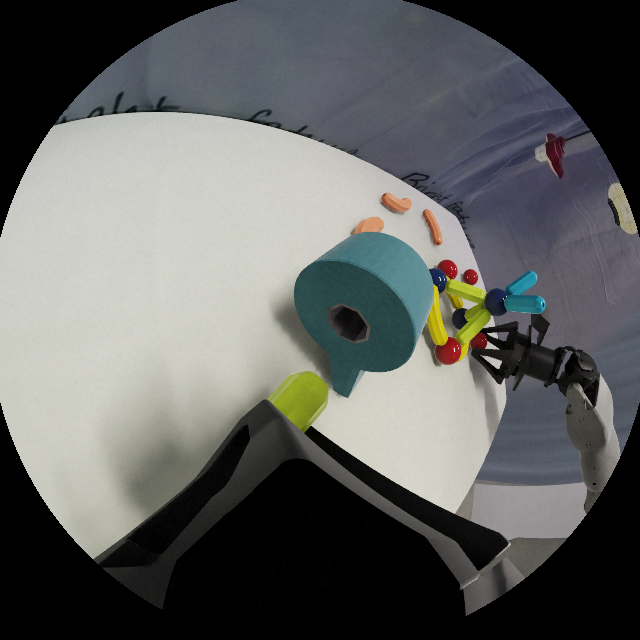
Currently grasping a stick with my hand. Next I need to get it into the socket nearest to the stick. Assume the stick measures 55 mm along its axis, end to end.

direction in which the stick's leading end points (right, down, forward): [0.64, -0.69, 0.35]
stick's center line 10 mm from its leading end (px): x=302, y=397
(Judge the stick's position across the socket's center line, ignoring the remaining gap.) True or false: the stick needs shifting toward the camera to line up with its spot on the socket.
True
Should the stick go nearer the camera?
Yes
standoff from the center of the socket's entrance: 30.3 mm
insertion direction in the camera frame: [0.56, -0.59, 0.58]
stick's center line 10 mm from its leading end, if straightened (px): x=303, y=397
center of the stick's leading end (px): x=318, y=379
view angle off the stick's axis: 81°
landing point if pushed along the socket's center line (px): x=354, y=332
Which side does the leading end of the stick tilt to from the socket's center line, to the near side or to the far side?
near side
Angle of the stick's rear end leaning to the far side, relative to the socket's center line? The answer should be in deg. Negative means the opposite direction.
+15
